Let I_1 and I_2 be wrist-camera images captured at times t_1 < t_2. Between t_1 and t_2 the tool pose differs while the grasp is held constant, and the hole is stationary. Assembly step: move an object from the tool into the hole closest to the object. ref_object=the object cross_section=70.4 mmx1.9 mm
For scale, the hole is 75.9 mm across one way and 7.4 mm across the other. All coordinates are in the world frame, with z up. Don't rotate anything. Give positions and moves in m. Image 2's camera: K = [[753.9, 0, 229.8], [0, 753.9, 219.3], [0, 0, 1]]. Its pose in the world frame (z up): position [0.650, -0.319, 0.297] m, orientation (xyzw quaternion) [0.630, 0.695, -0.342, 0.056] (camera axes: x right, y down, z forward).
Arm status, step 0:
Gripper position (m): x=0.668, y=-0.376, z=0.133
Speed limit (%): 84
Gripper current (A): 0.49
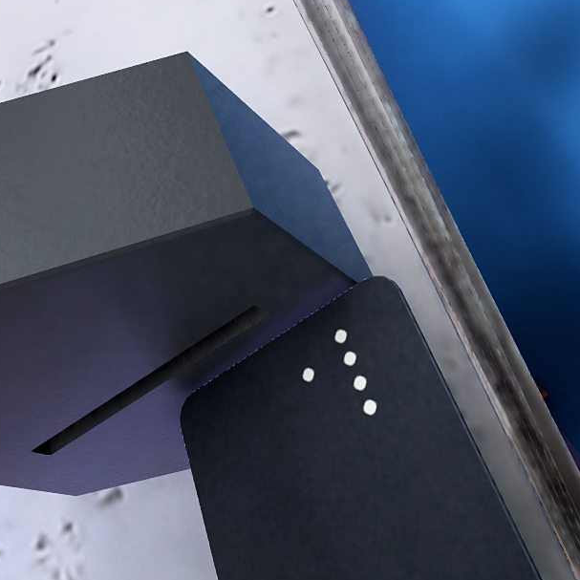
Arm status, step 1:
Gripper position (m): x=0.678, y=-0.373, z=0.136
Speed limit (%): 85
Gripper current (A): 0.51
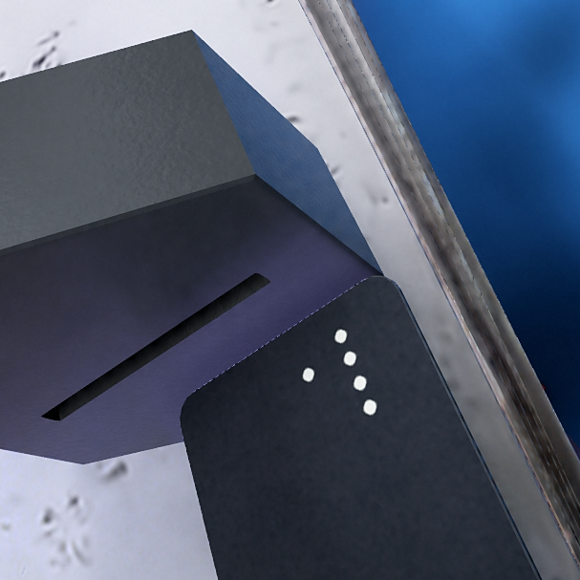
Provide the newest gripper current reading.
0.51 A
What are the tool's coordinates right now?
x=0.678, y=-0.373, z=0.136
